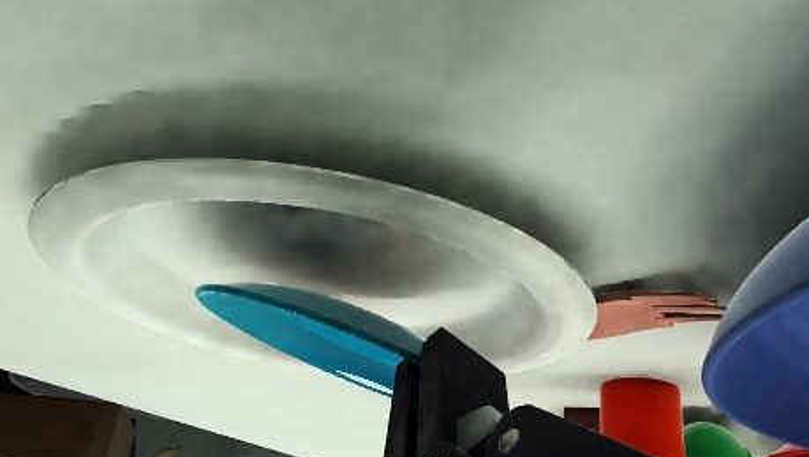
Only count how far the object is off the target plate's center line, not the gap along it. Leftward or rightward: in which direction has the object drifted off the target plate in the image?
Rightward

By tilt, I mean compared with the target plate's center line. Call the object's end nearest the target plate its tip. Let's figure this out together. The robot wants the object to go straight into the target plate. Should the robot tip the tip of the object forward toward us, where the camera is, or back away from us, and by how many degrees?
Back away from us, 7 degrees.

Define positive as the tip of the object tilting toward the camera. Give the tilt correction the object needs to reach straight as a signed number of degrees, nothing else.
-7

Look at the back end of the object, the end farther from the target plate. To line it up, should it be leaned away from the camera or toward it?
Toward it

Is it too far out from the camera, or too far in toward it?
Too far in toward the camera, 17.9 mm.

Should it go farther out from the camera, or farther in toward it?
Farther out from the camera, 17.9 mm.

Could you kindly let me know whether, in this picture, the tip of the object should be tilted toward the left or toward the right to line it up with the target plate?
The tip should be tilted toward the left.
